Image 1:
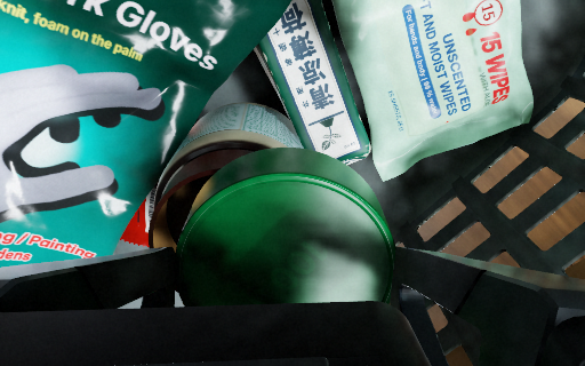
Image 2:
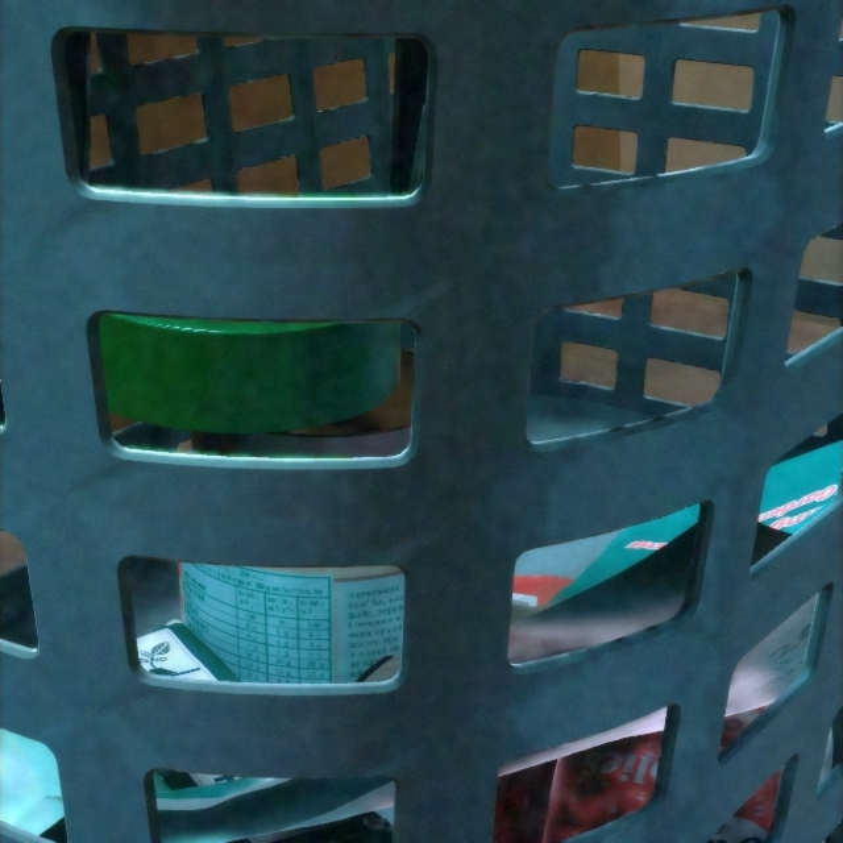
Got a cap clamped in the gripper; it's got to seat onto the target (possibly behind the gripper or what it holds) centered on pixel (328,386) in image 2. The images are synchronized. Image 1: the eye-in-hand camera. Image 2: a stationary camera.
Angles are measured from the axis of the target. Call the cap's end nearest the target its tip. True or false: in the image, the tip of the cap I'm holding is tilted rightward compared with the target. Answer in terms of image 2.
False

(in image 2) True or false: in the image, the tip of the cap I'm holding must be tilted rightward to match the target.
True

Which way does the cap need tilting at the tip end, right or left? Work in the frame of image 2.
Right

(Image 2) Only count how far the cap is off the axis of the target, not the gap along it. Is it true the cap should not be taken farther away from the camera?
No

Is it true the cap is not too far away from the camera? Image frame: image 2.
Yes

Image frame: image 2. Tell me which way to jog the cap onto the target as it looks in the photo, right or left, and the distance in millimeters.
Right, 18.6 millimeters

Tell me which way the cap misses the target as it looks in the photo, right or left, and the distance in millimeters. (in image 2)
Left, 18.6 millimeters
